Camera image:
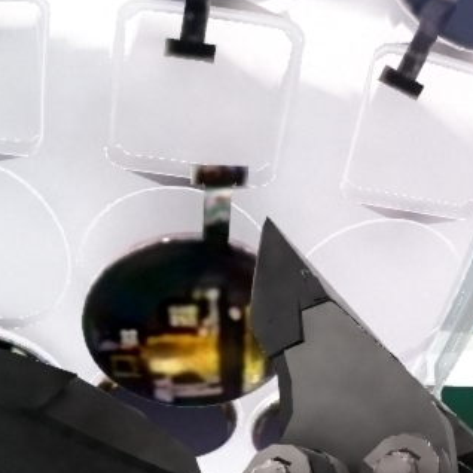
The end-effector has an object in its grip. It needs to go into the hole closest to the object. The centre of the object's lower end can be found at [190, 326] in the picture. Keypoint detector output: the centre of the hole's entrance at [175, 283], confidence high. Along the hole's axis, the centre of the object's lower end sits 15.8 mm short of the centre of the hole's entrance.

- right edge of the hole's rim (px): [276, 296]
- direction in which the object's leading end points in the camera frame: [-0.07, -0.44, 0.89]

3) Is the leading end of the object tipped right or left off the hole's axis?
left

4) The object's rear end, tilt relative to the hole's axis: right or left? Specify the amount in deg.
right, 4°

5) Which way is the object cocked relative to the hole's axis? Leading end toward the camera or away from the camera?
away

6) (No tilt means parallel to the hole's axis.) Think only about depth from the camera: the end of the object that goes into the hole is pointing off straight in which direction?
Away from the camera
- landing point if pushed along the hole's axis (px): [195, 283]

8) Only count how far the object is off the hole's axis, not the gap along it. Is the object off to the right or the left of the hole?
It's off to the right.

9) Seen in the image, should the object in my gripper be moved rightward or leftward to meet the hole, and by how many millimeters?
Leftward, 4.7 mm
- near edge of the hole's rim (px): [187, 189]
